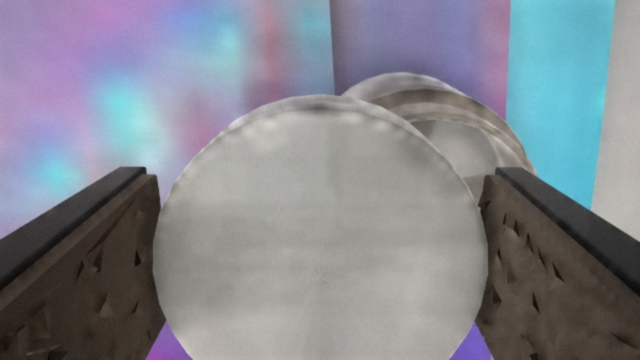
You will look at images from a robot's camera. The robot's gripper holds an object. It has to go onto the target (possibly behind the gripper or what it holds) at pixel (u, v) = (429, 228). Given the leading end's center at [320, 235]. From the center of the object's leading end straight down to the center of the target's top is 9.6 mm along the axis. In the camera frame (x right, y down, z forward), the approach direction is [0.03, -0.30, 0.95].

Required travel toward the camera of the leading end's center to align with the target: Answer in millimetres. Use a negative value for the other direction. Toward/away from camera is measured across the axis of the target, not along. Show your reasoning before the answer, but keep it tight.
Leading end at [320, 235], target at [429, 228]
Gap along the axis ≈ 9.6 mm
Pushed straight on, it lands at [321, 215]
Its miss has a component of 33.6 px toward the camera
Scale that way ≈ 4.77 px/mm
Offset = 33.6 / 4.77 = 7.0 mm
=> -7.0

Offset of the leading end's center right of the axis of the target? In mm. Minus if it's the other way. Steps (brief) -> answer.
Leading end at [320, 235], target at [429, 228]
Gap along the axis ≈ 9.6 mm
Pushed straight on, it lands at [321, 215]
Its miss has a component of 102.4 px left
Scale that way ≈ 5.18 px/mm
Offset = 102.4 / 5.18 = 19.8 mm
=> -19.8

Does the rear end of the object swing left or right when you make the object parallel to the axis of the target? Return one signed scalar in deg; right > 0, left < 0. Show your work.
Leading end at [320, 235]
10 mm back along its center line: [320, 261]
If it were straight, that would be at [318, 262]
The difference has a component of 1.4 px right
At about 6.36 px/mm, that's 1.4 / 6.36 = 0.2 mm
Its rear end leans asin(0.2 / 10) = 1° that way, so its leading end points left
=> -1

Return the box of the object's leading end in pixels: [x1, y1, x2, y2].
[179, 94, 462, 356]

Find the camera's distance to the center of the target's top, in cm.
9.9 cm

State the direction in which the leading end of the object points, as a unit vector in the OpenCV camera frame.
[0.01, -0.29, 0.96]

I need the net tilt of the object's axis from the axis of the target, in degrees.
1 deg
